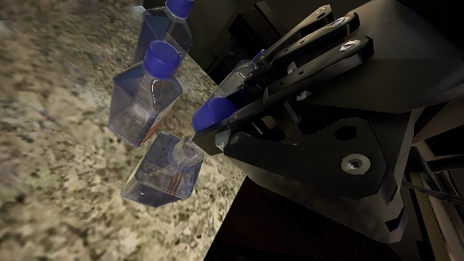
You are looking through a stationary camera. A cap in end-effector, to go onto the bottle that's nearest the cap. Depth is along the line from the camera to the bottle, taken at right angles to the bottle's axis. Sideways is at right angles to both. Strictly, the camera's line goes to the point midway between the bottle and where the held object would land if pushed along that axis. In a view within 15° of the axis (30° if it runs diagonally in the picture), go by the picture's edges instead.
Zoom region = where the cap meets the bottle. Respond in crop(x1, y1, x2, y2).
crop(160, 90, 260, 190)
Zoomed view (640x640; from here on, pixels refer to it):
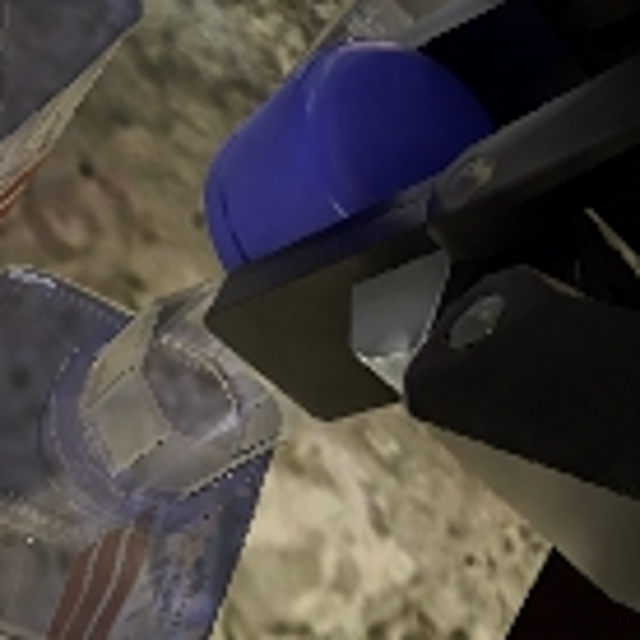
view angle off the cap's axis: 41 degrees
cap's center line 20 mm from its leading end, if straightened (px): (403, 153)
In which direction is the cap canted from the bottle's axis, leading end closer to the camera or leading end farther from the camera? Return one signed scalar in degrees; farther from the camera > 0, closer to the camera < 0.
-1
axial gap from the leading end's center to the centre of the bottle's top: 19.4 mm
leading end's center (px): (318, 226)
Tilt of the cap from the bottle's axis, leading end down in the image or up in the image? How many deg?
up, 2 degrees
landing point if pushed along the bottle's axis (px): (251, 284)
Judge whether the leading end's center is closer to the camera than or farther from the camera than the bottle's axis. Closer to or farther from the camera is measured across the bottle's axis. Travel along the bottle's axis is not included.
farther
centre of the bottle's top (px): (225, 368)
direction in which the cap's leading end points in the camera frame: [-0.61, 0.39, 0.69]
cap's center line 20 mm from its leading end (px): (408, 155)
